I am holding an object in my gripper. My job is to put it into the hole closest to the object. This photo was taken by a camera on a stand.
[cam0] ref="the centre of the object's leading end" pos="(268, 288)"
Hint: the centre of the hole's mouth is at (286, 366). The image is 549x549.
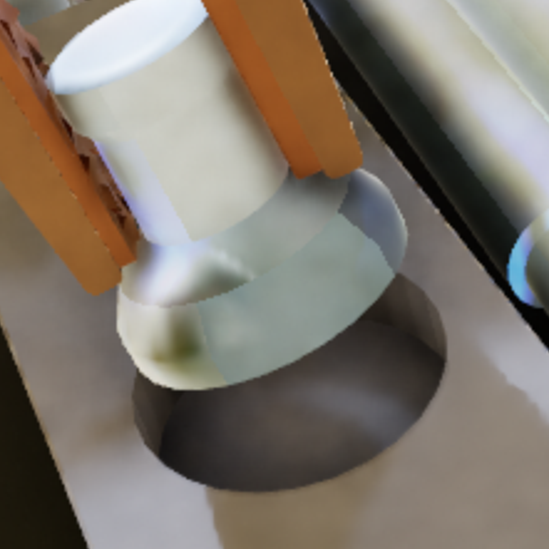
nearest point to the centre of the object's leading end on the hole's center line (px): (270, 318)
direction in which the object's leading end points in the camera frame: [0.44, 0.78, 0.45]

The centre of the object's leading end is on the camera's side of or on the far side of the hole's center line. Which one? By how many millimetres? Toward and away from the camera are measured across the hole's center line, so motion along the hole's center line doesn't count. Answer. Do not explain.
far side, 4.8 mm

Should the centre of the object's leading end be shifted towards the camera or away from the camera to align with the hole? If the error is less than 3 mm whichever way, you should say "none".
towards
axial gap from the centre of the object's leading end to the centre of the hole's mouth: 7.7 mm

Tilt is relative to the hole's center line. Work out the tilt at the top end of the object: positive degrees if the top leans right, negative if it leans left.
-10°

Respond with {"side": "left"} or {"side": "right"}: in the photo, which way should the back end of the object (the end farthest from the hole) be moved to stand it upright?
{"side": "right"}

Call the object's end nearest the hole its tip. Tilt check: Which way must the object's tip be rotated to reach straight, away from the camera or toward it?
The tip must be rotated 13° away from the camera.

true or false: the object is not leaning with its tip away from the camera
true
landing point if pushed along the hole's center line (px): (284, 336)
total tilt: 16 degrees
